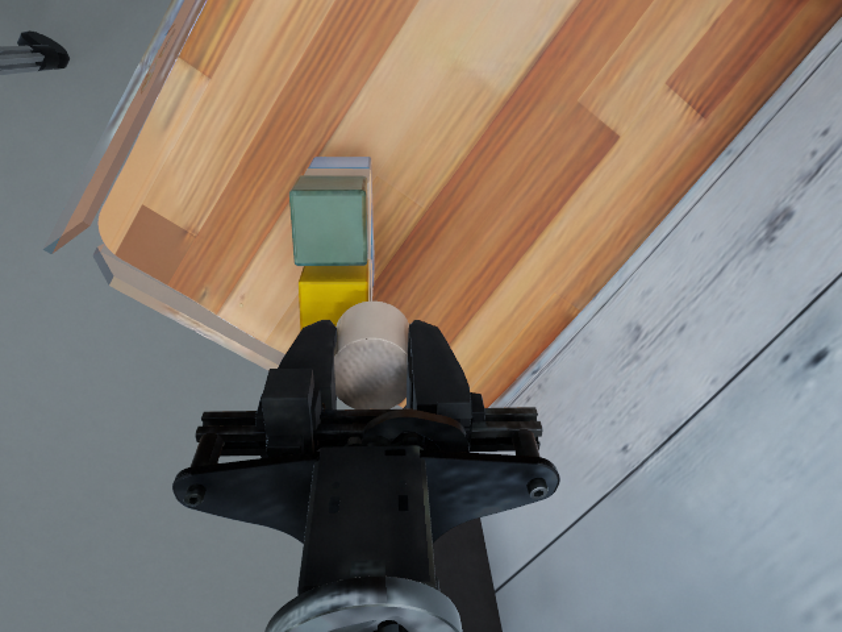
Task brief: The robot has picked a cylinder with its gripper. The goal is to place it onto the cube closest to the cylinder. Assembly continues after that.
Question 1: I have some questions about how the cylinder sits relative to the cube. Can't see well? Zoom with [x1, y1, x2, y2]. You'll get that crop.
[230, 200, 490, 460]
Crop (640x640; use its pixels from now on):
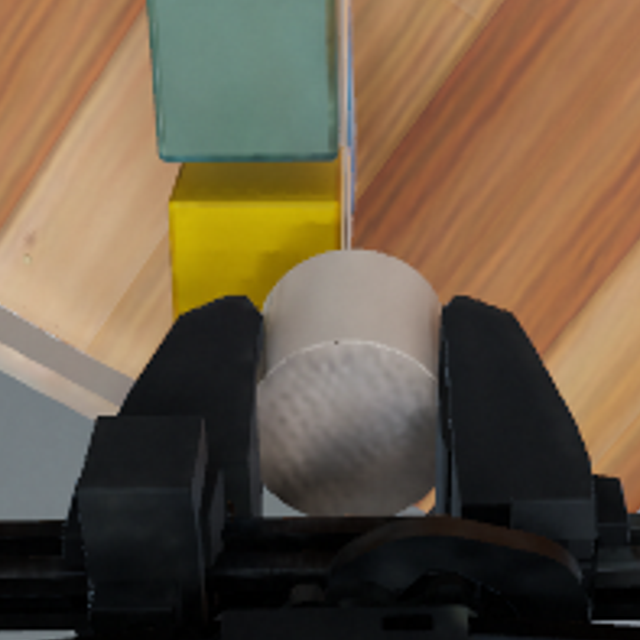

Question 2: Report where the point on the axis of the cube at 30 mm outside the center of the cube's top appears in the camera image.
[239, 367]

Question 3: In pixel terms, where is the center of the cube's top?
[255, 281]

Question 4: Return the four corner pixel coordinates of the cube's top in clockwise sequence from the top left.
[164, 201], [340, 203], [341, 357], [173, 356]

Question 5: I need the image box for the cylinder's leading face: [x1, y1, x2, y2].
[259, 248, 447, 414]

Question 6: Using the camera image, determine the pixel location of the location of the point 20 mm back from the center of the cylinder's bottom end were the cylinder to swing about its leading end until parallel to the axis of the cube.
[351, 398]

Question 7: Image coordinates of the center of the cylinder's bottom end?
[353, 333]

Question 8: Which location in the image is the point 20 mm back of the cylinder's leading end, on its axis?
[351, 398]

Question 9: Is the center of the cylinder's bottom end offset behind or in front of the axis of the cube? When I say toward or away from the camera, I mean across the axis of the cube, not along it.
In front

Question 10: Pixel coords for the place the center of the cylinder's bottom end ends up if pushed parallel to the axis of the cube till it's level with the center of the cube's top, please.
[355, 272]

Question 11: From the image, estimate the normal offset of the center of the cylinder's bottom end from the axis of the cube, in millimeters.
16.6
